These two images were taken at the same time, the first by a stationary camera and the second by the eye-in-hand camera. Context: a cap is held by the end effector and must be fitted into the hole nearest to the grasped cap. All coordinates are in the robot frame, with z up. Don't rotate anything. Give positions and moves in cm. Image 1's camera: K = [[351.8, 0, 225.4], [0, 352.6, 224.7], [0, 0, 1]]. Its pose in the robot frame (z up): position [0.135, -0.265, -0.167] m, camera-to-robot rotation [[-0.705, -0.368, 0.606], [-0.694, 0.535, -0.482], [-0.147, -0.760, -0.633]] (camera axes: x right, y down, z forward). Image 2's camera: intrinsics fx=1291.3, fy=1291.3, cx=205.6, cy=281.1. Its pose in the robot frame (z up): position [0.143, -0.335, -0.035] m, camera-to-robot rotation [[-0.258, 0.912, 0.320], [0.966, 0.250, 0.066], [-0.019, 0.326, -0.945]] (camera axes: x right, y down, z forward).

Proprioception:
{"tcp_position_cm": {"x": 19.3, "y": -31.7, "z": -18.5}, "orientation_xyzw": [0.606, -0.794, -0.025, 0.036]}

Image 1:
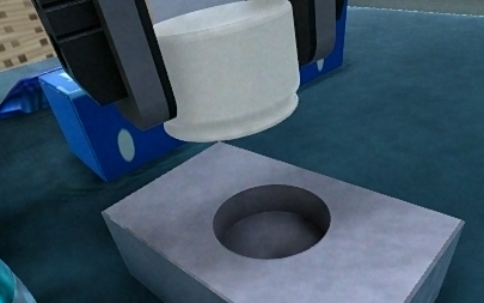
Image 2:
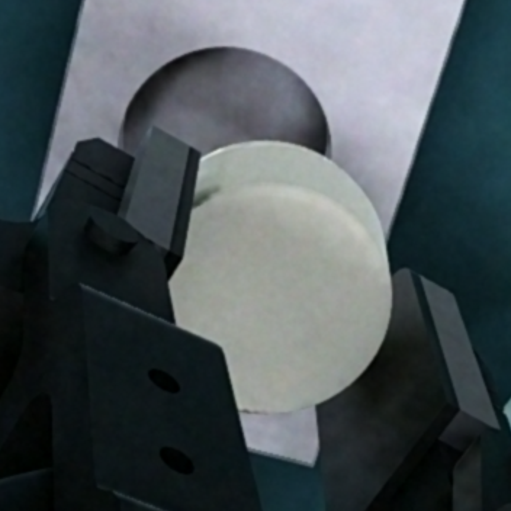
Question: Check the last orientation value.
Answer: [0.606, -0.794, -0.025, 0.036]
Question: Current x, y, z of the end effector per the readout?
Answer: {"x": 19.3, "y": -31.7, "z": -18.5}
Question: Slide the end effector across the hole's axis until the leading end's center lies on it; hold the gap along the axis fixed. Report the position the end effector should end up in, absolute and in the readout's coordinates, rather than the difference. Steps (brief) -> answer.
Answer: Now at {"x": 19.3, "y": -31.7, "z": -18.5}
Move by {"x": -0.3, "y": -0.6, "z": 0.0}
x: 19.3 - 0.3 = 19.0
y: -31.7 - 0.6 = -32.3
z: -18.5 + 0.0 = -18.5
=> {"x": 19.0, "y": -32.3, "z": -18.5}
